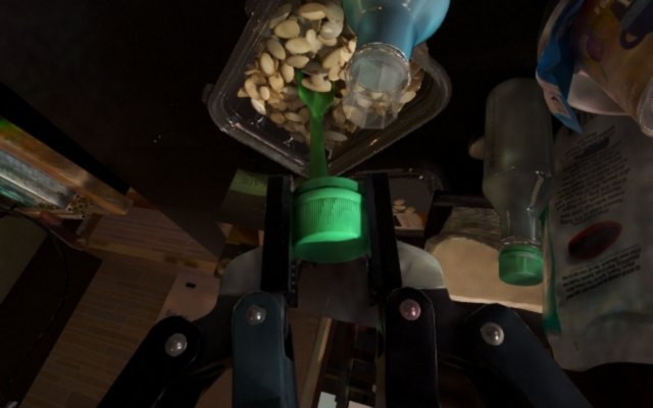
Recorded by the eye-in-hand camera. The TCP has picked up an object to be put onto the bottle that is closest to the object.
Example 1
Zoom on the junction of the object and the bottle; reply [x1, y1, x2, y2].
[250, 0, 540, 290]
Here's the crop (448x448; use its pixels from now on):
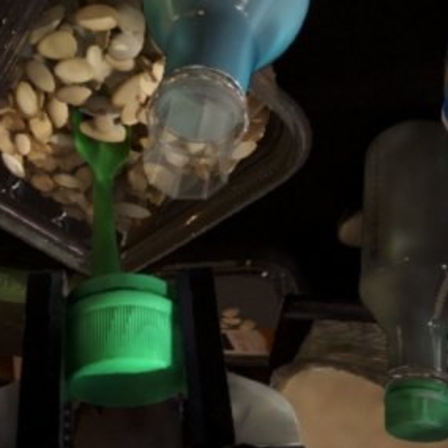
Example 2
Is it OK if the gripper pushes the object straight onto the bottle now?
No. Tilt the object's back end 15° left and 3° away from the camera, pivoting on its leading end. Shift the object 6.2 mm right and 4.5 mm toward the camera. Then guide it straight on.
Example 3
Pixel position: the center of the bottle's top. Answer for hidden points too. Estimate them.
(184, 171)
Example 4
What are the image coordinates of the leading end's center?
(122, 304)
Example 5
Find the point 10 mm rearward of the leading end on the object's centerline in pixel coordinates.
(123, 346)
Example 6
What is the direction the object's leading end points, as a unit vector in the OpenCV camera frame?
[-0.03, -0.87, 0.49]
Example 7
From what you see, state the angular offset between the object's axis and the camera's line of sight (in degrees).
60
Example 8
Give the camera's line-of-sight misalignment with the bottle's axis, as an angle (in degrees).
47
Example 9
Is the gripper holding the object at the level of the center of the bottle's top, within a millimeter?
no
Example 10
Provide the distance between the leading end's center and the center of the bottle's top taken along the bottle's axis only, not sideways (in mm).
36.5
